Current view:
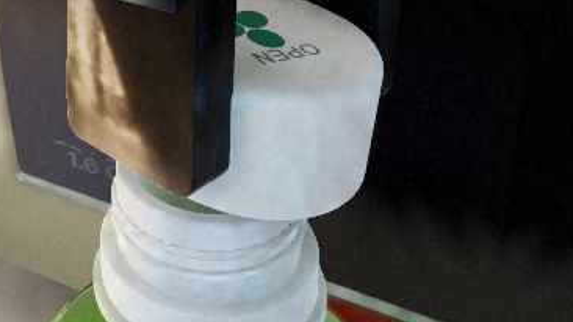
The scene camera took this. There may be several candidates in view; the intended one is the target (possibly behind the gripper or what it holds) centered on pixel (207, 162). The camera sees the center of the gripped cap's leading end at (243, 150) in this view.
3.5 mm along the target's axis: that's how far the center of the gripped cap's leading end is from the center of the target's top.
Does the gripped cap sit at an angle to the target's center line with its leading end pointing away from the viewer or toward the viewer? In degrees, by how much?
toward, 2°

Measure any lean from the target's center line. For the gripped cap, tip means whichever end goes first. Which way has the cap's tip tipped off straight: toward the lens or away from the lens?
Toward the lens, by 2°.

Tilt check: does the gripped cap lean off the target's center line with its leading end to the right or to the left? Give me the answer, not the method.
left

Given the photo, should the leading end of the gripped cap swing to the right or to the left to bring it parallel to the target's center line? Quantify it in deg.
right, 6°

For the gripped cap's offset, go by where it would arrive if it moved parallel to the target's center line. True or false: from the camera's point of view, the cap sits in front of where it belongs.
True

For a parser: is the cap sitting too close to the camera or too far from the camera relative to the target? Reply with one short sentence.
It is too close to the camera.
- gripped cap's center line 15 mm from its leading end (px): (258, 51)
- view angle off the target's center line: 53°
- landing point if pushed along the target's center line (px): (243, 172)
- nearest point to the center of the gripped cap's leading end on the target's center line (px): (207, 140)
